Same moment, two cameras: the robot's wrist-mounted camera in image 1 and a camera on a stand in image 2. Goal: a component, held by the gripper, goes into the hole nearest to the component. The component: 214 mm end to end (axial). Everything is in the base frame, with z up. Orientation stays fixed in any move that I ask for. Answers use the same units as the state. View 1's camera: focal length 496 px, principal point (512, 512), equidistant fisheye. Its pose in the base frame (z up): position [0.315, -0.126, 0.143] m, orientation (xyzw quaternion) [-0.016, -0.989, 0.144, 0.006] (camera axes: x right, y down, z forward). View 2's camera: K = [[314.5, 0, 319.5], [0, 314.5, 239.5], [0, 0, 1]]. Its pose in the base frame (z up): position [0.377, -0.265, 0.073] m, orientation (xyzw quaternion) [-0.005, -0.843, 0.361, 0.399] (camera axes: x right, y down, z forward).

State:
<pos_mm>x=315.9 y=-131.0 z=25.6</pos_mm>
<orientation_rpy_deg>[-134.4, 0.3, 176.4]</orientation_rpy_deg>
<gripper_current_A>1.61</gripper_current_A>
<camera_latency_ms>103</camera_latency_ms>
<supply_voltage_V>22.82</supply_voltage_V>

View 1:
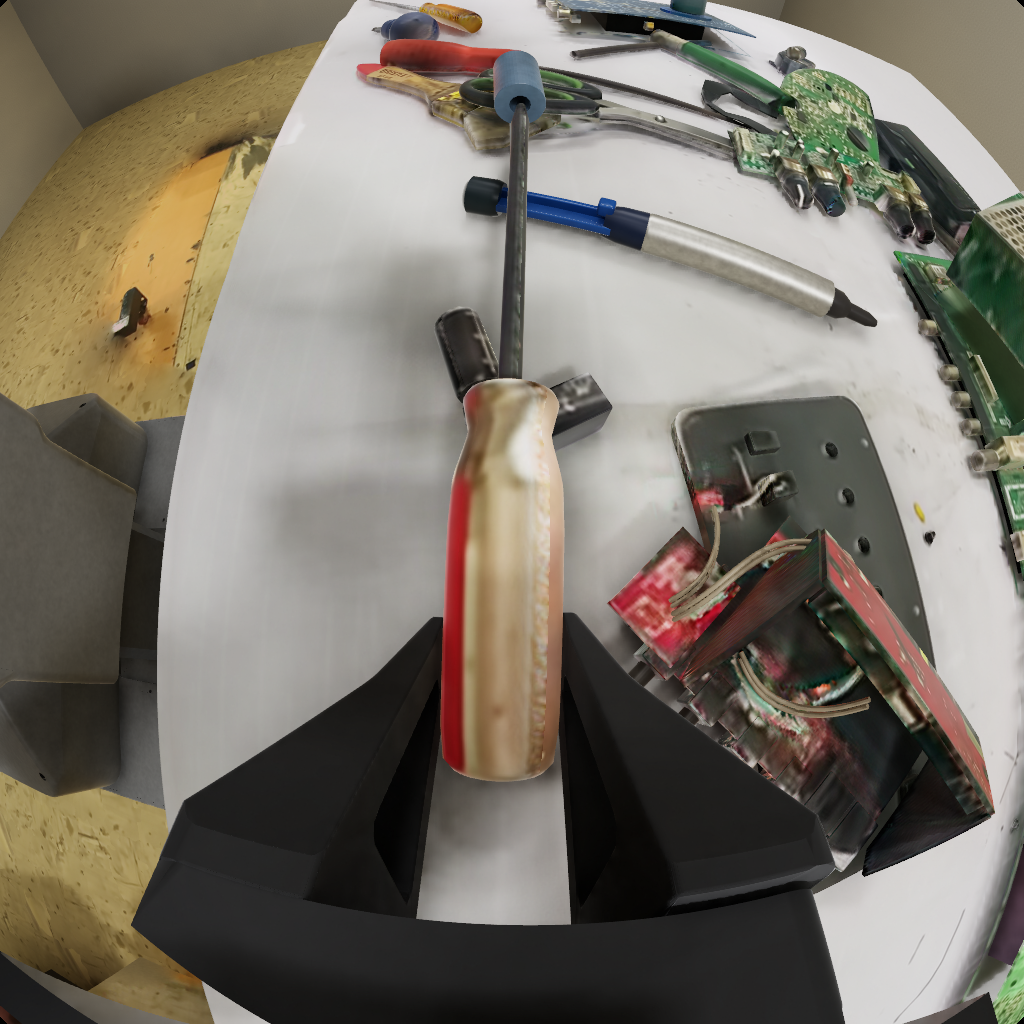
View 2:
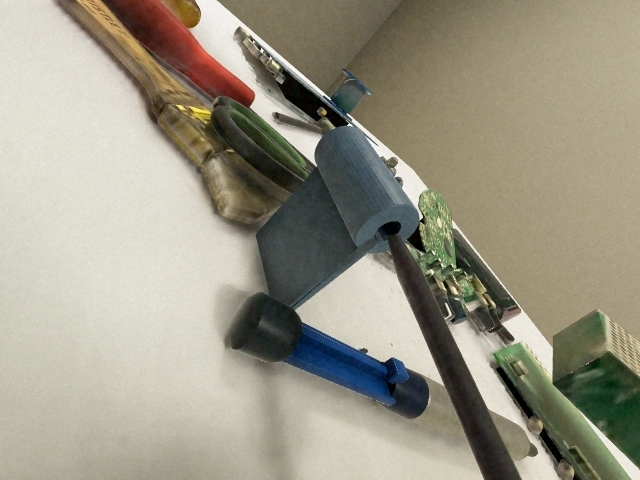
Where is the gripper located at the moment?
x=315.9 y=-131.0 z=25.6
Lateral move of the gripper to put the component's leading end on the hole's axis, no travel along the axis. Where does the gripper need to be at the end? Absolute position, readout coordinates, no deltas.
x=316.1 y=-131.0 z=25.1
